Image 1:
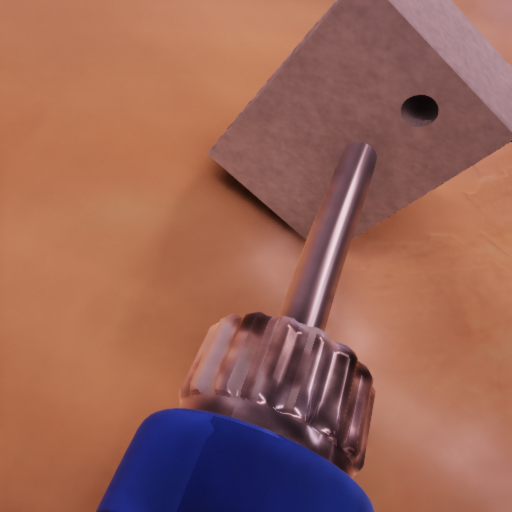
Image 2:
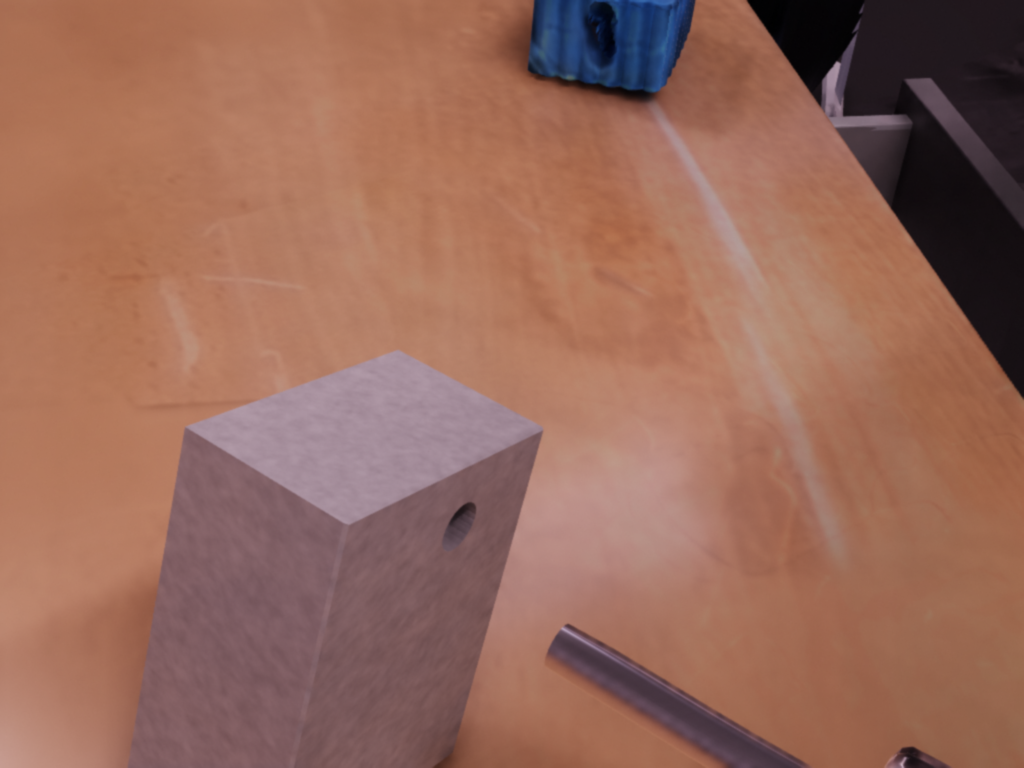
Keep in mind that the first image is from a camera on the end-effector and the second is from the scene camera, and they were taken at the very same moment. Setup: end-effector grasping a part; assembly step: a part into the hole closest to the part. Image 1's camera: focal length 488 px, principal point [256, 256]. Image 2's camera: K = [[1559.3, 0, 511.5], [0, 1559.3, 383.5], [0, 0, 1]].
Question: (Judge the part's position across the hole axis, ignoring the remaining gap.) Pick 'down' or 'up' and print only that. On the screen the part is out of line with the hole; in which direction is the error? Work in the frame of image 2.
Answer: down
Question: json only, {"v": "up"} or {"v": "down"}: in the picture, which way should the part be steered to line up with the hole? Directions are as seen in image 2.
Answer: {"v": "up"}
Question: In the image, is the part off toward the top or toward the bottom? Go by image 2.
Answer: Bottom
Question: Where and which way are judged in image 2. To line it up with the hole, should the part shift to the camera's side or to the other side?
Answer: the other side
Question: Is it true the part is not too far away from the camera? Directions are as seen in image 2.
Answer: Yes
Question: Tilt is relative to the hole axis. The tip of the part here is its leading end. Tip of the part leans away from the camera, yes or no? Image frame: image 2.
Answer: No
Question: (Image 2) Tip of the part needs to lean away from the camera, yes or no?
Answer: Yes
